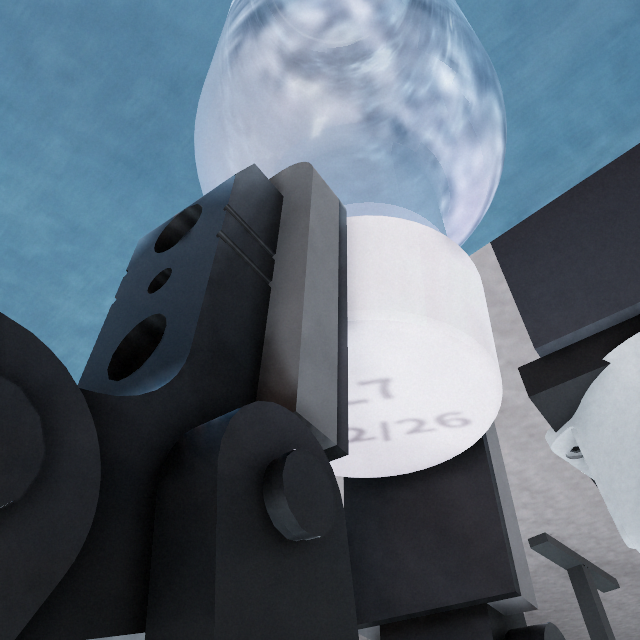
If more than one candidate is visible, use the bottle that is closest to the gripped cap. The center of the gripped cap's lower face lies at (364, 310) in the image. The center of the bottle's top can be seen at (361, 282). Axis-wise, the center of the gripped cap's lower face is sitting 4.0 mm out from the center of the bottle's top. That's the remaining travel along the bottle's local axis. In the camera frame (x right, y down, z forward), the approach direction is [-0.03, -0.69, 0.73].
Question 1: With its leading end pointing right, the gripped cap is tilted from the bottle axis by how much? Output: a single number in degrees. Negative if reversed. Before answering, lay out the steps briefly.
Leading end at (364, 310)
10 mm back along its center line: (367, 365)
If it were straight, that would be at (371, 364)
The difference has a component of 4.5 px left
At about 7.93 px/mm, that's 4.5 / 7.93 = 0.6 mm
Its tail end leans asin(0.6 / 10) = 3° that way, so its leading end points right
=> 3

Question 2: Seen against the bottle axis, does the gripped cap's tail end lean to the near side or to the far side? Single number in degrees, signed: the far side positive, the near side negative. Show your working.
If it were straight, the gripped cap would be seen about 43° from end-on
It's seen about 44° from end-on
Its tail end leans 44 - 43 = 1° to the far side, so its leading end points to the near side
=> 1

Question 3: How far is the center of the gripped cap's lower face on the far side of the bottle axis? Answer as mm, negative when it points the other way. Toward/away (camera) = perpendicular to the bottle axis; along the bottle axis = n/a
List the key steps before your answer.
Leading end at (364, 310), bottle at (361, 282)
Gap along the axis ≈ 4.0 mm
Pushed straight on, it lands at (362, 291)
Its miss has a component of 9.5 px to the far side
Scale that way ≈ 5.32 px/mm
Offset = 9.5 / 5.32 = 1.8 mm
=> 1.8
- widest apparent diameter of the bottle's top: 185 px
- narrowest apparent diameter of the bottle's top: 142 px
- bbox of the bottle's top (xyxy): [271, 203, 454, 345]
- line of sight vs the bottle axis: 40°
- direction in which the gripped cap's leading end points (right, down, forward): [0.02, -0.71, 0.70]
